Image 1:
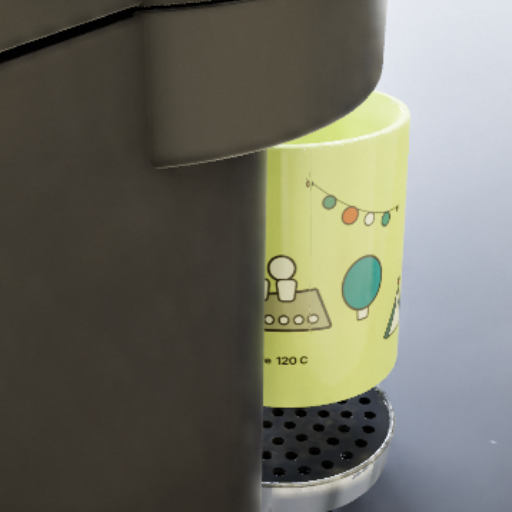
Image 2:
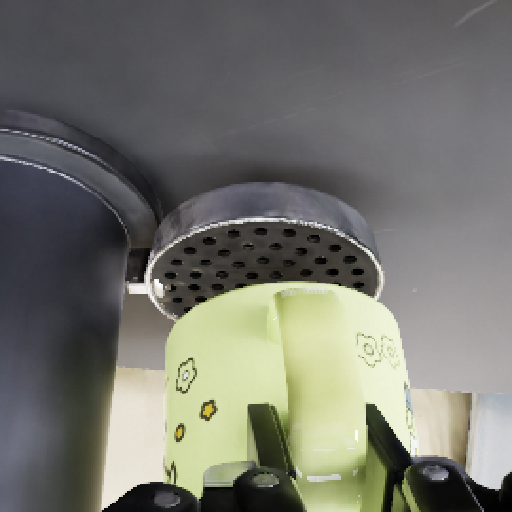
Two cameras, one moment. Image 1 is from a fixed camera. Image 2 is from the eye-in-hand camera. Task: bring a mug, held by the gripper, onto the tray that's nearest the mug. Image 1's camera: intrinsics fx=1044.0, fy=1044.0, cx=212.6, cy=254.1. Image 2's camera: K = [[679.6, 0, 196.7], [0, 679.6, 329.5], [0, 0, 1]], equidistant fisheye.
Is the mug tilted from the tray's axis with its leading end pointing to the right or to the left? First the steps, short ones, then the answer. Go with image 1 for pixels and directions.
Leading end at (287, 351)
50 mm back along its center line: (286, 231)
If it were straight, that would be at (290, 236)
The difference has a component of 4.3 px to the left
At about 2.76 px/mm, that's 4.3 / 2.76 = 1.6 mm
Its rear end leans asin(1.6 / 50) = 2° that way, so its leading end points to the right
=> right
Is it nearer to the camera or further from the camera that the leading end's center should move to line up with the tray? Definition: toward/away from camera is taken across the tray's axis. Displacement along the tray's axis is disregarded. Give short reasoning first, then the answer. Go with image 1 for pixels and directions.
Image 1: leading end at (287, 351), tray at (273, 415)
Image 2: leading end at (282, 345), tray at (254, 289)
Let g be the gap along the axis, d the offset away from image 1's camera, and s the offset to the right in image 1
s ≈ 4.5 mm
In image 1 it looks 24.3 mm out along the axis: 0.8 g + 0.61 d = 24.3
In image 2 it looks 19.9 mm out along the axis: 0.87 g - 0.26 d + 0.42 s = 19.9
Solving: g = 23.4 mm, d = 9.1 mm
=> nearer
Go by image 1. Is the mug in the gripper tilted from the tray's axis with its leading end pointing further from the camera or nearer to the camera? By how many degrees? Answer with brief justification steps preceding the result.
If it were straight, the mug would be seen about 56° from end-on
It's seen about 61° from end-on
Its rear end leans 61 - 56 = 5° further from the camera, so its leading end points nearer to the camera
=> nearer, 5 degrees
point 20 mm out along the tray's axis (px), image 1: (274, 372)
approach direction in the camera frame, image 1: [0.01, 0.88, 0.48]
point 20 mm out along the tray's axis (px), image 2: (253, 337)
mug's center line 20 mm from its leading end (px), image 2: (286, 396)
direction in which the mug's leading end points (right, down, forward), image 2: [0.00, -0.86, 0.51]
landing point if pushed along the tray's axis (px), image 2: (282, 288)
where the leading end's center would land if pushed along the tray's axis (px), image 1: (285, 401)
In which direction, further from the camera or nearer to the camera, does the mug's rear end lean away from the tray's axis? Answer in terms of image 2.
nearer
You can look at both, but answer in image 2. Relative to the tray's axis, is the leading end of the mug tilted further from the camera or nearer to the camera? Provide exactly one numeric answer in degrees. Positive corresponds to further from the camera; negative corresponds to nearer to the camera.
+4
